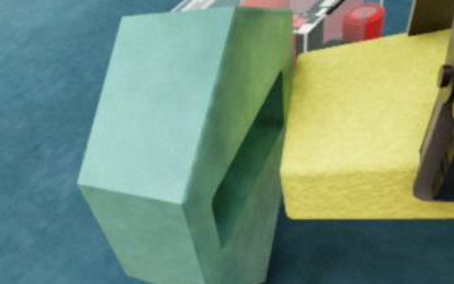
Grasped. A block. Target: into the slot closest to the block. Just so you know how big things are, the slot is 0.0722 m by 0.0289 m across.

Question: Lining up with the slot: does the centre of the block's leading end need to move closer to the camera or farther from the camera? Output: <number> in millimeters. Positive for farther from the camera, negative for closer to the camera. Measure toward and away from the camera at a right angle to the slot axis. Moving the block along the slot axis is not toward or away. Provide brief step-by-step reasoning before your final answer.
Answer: Leading end at (291,132), slot at (252,157)
Gap along the axis ≈ 8.2 mm
Pushed straight in, it lands at (269,130)
Its miss has a component of 11.8 px farther from the camera
Scale that way ≈ 0.74 px/mm
Offset = 11.8 / 0.74 = 15.9 mm
Final answer: -15.9
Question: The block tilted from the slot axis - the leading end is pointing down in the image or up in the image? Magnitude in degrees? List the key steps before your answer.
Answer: Leading end at (291,132)
30 mm back along its center line: (383,122)
If it were straight, that would be at (380,139)
The difference has a component of 17.3 px up in the image
At about 2.97 px/mm, that's 17.3 / 2.97 = 5.8 mm
Its tail end leans asin(5.8 / 30) = 11° that way, so its leading end points down in the image
Final answer: down, 11°
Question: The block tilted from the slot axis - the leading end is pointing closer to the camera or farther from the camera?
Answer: closer
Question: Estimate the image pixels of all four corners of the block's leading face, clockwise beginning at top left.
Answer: (295,52), (300,103), (285,220), (278,171)
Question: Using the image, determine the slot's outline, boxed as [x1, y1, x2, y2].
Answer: [210, 66, 283, 252]
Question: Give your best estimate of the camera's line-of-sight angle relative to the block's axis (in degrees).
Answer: 83°
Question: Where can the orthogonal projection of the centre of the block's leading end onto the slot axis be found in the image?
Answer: (275,159)
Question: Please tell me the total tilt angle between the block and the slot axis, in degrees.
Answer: 13°
